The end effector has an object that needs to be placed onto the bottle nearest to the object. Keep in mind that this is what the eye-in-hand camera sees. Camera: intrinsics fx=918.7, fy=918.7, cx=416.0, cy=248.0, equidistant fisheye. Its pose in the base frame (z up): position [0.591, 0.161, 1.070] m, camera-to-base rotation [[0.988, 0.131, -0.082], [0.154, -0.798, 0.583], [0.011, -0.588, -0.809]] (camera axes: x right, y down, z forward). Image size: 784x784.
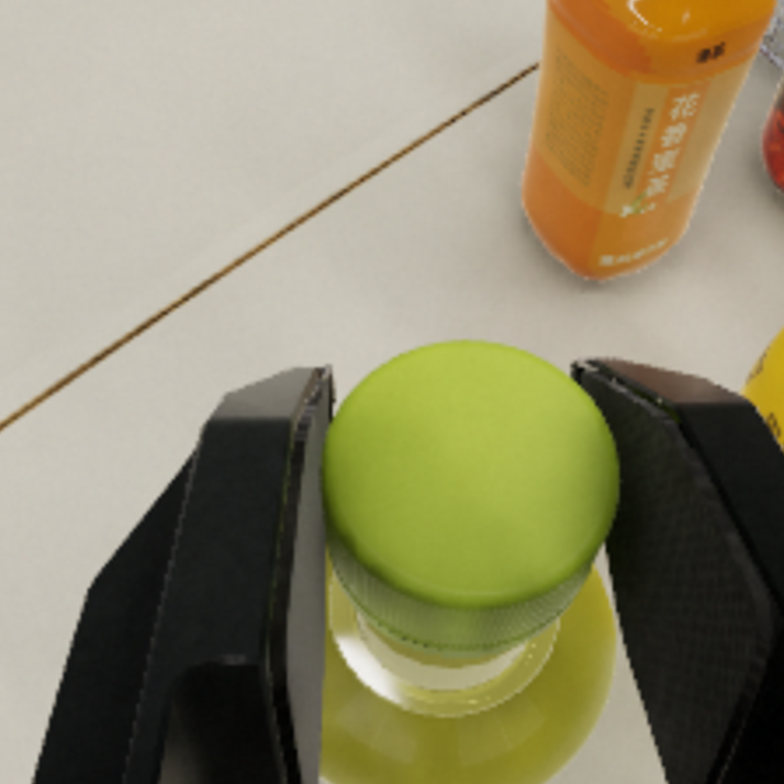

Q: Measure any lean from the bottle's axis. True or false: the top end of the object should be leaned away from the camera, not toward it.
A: False
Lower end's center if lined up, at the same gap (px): (455, 548)
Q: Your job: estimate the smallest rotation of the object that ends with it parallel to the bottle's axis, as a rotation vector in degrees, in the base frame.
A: [4, 0, 0]
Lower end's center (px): (460, 532)
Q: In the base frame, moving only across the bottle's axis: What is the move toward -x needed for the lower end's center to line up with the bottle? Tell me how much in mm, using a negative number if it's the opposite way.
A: +0.3
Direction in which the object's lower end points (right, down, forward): [-0.02, 0.64, 0.77]
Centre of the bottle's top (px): (452, 569)
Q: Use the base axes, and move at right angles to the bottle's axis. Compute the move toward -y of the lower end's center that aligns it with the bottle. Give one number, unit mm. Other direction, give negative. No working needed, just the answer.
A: +2.0
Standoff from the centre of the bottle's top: 8.5 mm
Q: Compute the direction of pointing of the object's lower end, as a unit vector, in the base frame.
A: [0.00, -0.06, -1.00]
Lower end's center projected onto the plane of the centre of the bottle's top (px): (456, 554)
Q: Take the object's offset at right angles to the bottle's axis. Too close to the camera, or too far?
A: Too far.
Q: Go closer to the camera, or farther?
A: Closer.
